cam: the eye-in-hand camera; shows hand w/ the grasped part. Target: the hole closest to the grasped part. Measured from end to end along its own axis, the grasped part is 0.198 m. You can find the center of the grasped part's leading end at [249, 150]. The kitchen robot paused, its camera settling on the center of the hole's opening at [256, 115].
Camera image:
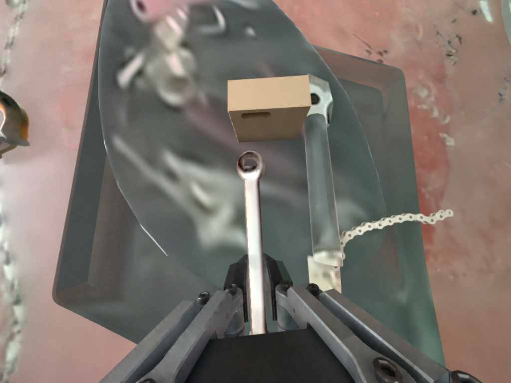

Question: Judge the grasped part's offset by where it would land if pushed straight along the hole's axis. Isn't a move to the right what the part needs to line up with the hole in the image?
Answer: Yes
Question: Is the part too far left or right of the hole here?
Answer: left
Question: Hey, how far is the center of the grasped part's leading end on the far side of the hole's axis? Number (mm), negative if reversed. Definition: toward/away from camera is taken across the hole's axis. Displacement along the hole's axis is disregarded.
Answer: 9.4
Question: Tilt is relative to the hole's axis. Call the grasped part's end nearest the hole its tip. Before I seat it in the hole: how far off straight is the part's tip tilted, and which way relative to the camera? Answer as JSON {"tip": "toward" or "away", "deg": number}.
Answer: {"tip": "toward", "deg": 9}
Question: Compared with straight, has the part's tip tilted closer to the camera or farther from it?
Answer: Closer to the camera.
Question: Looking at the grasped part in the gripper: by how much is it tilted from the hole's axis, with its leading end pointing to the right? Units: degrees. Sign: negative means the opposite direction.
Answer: -1
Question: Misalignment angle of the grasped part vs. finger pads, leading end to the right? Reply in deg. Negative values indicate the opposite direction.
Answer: 0
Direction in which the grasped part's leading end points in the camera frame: [-0.05, -1.00, 0.01]
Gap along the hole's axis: 29.2 mm
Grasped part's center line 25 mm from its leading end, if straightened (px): [250, 176]
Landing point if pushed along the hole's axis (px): [249, 122]
